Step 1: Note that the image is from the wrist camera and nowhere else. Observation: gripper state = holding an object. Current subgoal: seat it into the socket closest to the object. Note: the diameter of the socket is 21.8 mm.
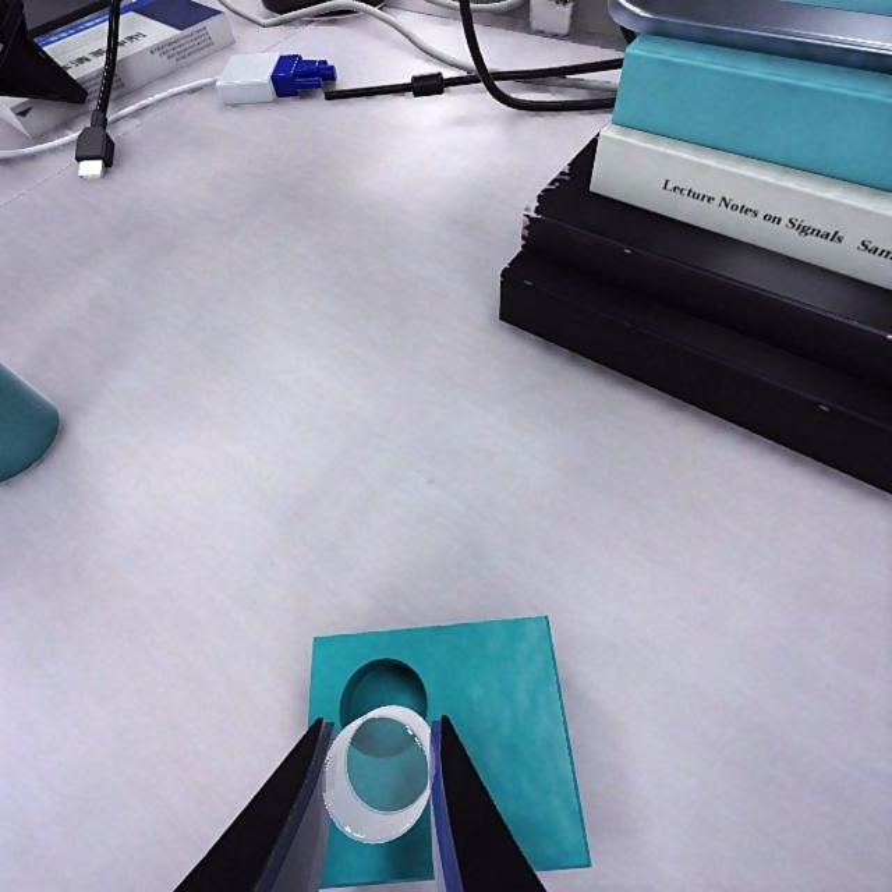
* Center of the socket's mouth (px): [383, 706]
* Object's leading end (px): [390, 758]
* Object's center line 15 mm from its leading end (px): [383, 768]
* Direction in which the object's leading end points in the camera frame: [0.00, 0.44, 0.90]

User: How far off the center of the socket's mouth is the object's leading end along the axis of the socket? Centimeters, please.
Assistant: Hard to tell from nearly end-on: probably 0.00 to 1.40 cm. A side view would settle it.
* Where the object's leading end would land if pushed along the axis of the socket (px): [396, 757]

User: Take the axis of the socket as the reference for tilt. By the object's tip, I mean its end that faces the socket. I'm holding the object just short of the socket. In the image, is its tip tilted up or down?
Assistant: Up

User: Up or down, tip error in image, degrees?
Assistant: Up 5°

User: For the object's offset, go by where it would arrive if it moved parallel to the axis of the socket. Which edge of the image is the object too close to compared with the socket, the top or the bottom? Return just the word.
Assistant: bottom

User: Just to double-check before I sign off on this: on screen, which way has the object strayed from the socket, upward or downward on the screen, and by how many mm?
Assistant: Downward, 10.8 mm

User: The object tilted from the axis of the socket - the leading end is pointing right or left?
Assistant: Left

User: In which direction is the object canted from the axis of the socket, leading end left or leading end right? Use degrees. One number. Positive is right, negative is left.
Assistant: -4

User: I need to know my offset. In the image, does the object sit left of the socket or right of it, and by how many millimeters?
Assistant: Right of it, 3.9 mm
